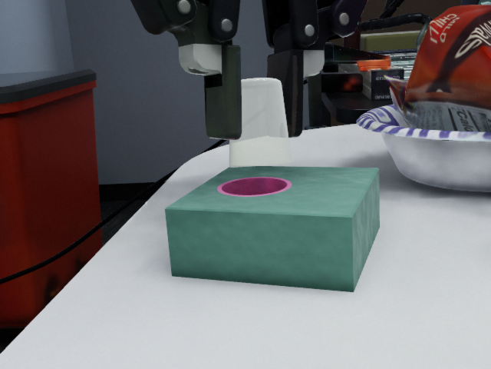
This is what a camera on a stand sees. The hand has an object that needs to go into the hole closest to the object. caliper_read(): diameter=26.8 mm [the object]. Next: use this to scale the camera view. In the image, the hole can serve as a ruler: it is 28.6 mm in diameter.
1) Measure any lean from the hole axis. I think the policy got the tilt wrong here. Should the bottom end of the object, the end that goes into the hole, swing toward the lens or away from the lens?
away
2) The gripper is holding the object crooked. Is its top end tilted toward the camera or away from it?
away
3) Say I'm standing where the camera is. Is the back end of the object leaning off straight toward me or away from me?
Away
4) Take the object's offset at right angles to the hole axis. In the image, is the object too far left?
No
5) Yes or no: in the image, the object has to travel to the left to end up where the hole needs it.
Yes
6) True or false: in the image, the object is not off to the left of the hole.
True
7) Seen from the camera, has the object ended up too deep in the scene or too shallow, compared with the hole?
Too shallow
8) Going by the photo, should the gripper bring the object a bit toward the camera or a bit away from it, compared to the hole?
A bit away from the camera, 3 mm.
